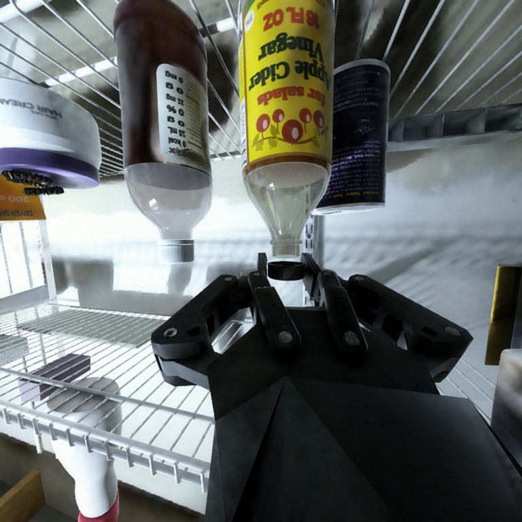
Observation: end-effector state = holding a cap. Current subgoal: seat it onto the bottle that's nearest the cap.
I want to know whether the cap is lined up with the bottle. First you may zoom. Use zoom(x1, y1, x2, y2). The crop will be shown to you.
zoom(240, 220, 340, 320)
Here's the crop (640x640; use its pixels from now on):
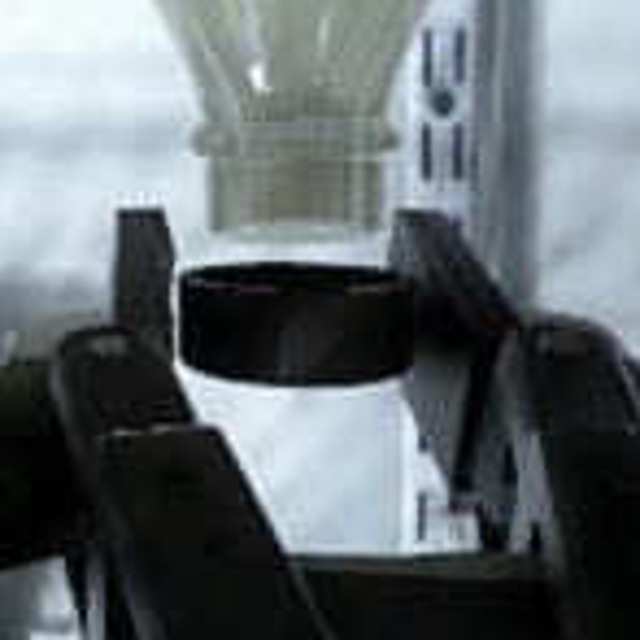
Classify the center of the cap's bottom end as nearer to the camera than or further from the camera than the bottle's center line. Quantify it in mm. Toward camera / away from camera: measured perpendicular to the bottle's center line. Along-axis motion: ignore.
Unclear from this view: somewhere between 31.0 mm nearer and 6.0 mm nearer. A closer look or another angle would help.
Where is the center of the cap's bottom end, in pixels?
(295, 275)
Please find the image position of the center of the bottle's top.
(293, 235)
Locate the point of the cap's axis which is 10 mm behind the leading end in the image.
(294, 352)
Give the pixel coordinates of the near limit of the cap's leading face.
(295, 292)
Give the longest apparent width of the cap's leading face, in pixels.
241 px
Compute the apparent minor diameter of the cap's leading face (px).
31 px
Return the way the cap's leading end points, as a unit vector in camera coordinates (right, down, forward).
[0.00, -0.99, -0.12]
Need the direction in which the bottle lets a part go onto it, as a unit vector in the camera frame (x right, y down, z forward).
[-0.02, -0.99, -0.12]
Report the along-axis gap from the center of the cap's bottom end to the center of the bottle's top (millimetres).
4.1 mm
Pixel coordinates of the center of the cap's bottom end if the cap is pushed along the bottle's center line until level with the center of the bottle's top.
(295, 243)
